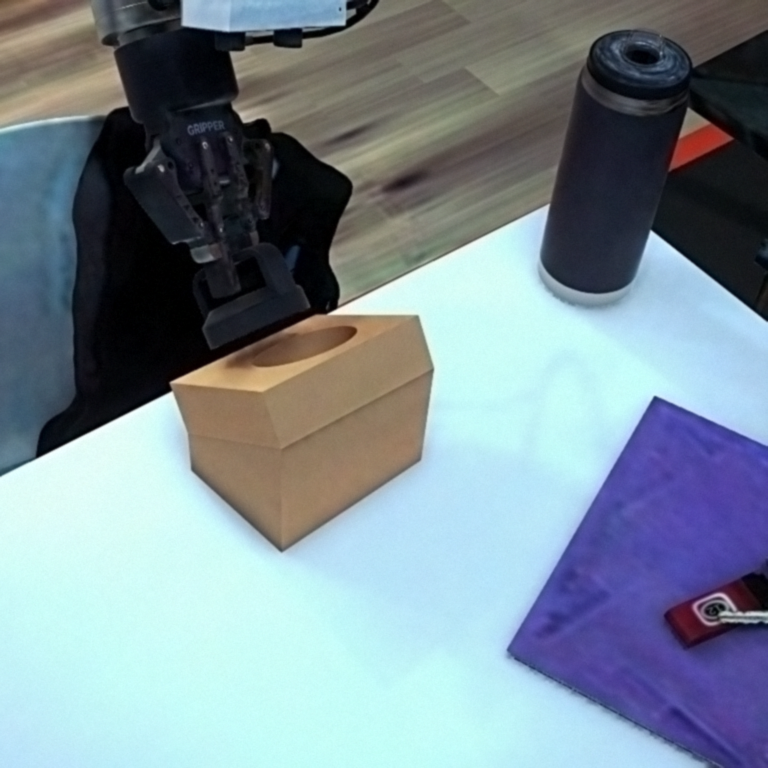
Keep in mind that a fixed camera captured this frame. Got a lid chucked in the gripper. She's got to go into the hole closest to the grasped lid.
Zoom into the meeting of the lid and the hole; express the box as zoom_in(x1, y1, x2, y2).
zoom_in(160, 180, 420, 440)
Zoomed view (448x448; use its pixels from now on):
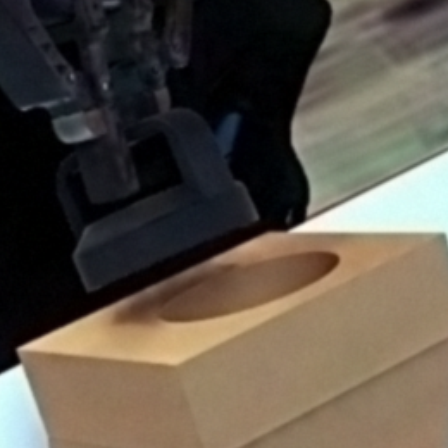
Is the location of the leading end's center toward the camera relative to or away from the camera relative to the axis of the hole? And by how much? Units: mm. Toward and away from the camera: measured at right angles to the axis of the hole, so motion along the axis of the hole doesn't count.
Unclear from this view: somewhere between 7.0 mm away and 20.0 mm away. I'd look again from closer, or from another side.
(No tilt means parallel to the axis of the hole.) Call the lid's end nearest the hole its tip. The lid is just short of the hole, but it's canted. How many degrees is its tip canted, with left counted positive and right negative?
-5°
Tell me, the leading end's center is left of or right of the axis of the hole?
left
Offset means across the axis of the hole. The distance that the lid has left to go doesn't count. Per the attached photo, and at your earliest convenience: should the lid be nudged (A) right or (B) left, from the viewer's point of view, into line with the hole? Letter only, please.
A
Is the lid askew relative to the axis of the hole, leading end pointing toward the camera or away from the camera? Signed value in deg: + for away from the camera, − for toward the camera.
-12
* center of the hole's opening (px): (249, 286)
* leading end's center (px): (173, 255)
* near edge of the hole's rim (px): (257, 306)
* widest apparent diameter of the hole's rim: 190 px
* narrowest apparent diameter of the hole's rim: 42 px
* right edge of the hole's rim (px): (339, 256)
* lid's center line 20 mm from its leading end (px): (153, 209)
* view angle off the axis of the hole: 77°
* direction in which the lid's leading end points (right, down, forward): [0.39, 0.92, 0.08]
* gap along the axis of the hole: 18.2 mm
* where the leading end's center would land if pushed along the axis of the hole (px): (187, 297)
